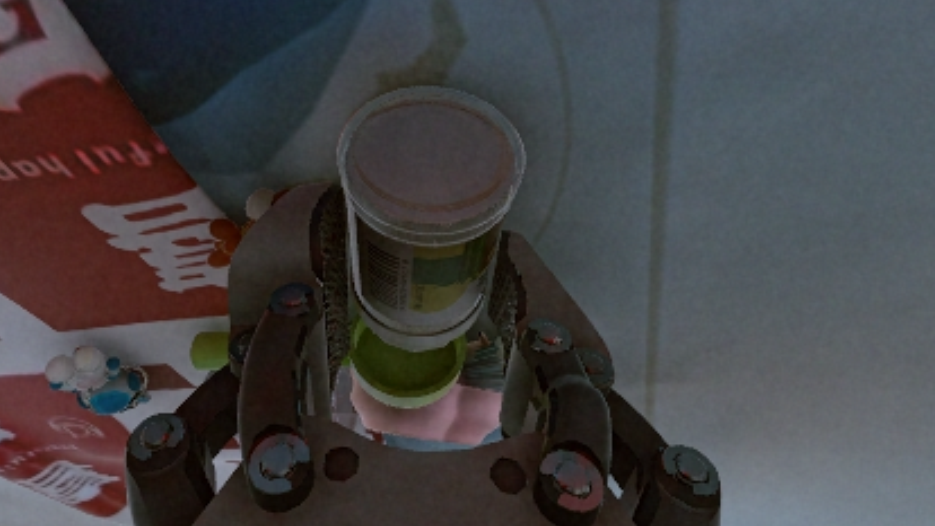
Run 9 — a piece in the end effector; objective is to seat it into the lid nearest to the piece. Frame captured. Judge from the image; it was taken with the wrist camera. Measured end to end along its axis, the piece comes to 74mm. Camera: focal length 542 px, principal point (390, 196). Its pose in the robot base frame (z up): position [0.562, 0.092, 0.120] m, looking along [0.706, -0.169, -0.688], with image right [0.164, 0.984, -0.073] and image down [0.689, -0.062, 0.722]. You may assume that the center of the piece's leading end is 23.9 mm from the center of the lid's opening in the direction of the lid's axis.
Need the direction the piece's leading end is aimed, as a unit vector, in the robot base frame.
[0.98, -0.18, -0.10]
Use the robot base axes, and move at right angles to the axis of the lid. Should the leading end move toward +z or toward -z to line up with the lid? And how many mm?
+z, 2.3 mm
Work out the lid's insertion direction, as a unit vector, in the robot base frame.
[0.98, -0.18, 0.00]
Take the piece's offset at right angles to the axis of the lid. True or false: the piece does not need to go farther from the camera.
True
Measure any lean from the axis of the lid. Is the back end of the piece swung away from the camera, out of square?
No
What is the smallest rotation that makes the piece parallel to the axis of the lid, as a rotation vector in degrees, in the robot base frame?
[-1, -6, 0]
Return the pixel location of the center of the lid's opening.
(407, 339)
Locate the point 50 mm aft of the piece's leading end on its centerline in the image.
(424, 209)
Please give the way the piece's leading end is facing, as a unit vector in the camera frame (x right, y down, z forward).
[-0.01, 0.61, 0.79]
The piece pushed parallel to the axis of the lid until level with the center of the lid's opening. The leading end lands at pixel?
(412, 334)
